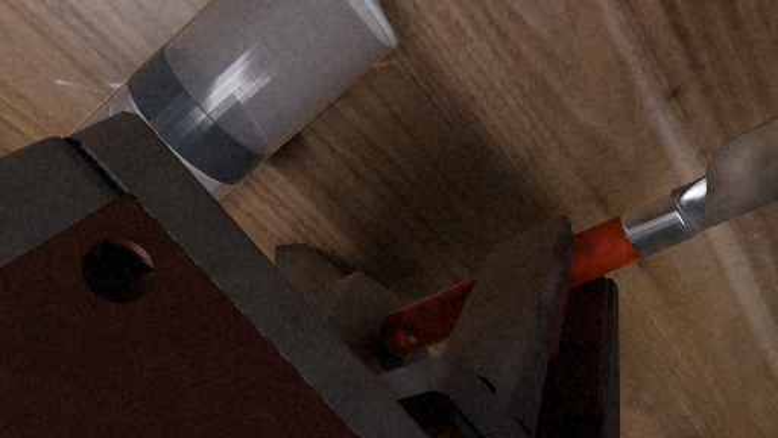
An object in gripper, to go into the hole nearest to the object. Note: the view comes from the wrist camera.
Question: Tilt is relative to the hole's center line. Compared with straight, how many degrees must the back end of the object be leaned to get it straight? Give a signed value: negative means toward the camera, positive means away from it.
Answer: +8°
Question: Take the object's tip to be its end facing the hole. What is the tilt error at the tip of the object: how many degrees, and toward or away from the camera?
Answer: 8° away from the camera
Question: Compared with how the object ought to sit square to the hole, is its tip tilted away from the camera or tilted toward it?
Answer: Away from the camera
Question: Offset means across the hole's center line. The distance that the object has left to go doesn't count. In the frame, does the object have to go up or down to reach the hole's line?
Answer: It has to go down in the frame.
